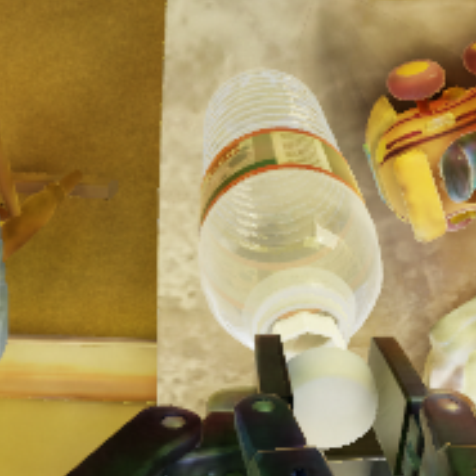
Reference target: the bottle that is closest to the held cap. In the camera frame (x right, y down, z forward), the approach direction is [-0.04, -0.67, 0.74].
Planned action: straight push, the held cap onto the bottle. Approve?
Not yet. Swing the held cap's back end 7° farther from the camera, pivoting on its leading end. Move the held cap 2.8 mm left. Then push it straight on.
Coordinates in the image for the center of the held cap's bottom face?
(323, 388)
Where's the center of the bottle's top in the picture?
(307, 358)
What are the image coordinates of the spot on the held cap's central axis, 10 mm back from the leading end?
(327, 411)
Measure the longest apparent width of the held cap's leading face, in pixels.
102 px
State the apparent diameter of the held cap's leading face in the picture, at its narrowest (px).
79 px
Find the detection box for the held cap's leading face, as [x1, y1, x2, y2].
[272, 346, 373, 426]
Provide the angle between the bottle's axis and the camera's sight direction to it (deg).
43°
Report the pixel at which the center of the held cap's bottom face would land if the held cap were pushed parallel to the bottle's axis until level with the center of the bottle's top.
(317, 356)
